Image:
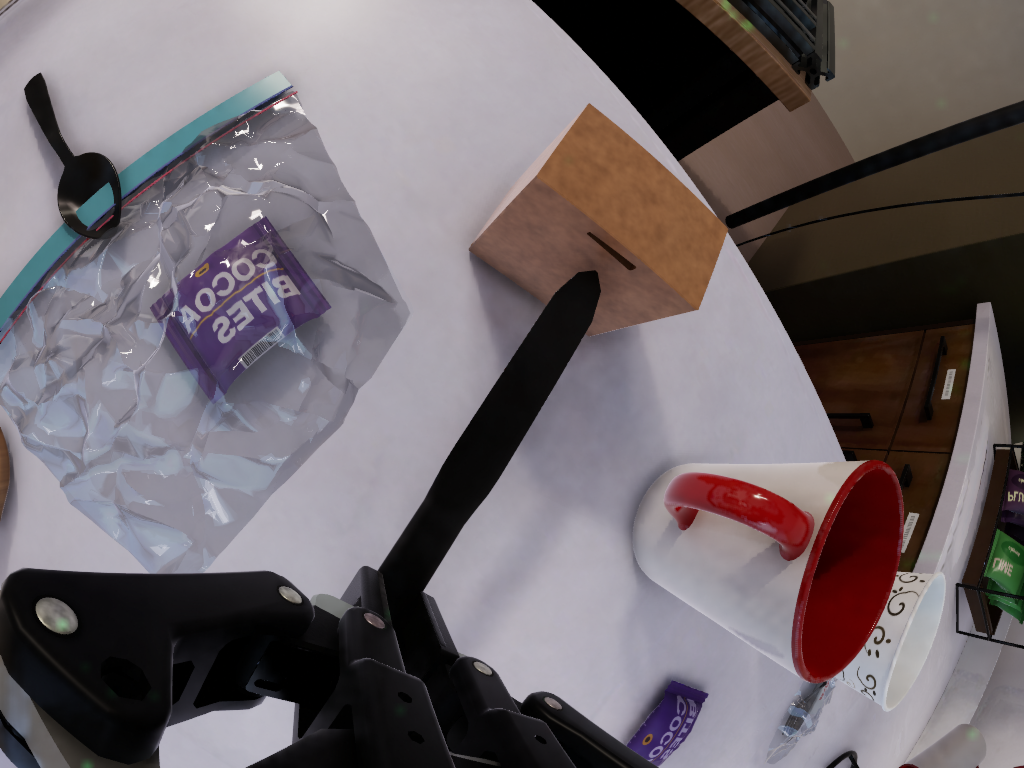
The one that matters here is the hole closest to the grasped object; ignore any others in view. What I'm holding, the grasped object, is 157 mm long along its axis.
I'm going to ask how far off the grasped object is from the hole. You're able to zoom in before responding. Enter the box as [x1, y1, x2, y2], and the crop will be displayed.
[460, 200, 700, 440]
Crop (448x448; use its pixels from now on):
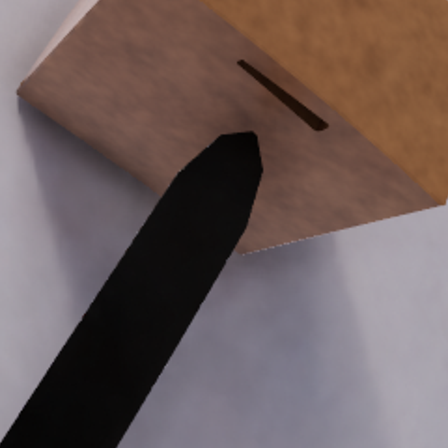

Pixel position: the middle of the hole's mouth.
x=280, y=96

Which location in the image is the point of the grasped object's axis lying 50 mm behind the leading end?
x=107, y=365

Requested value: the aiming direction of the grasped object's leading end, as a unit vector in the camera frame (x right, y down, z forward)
[0.53, -0.82, 0.20]

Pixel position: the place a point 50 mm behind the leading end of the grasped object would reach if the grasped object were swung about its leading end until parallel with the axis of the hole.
x=124, y=374

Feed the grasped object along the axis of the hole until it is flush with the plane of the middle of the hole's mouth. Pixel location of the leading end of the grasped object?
x=261, y=120

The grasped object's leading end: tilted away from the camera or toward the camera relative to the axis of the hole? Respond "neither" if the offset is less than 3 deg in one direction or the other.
neither

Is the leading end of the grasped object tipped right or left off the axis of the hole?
Right

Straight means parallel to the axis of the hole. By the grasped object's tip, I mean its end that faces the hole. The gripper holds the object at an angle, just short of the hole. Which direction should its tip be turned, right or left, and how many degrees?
Left, 4 degrees

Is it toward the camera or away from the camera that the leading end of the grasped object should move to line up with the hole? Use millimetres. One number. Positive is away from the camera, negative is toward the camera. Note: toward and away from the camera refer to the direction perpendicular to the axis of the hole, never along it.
-10.2

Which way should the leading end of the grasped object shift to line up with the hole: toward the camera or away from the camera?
Toward
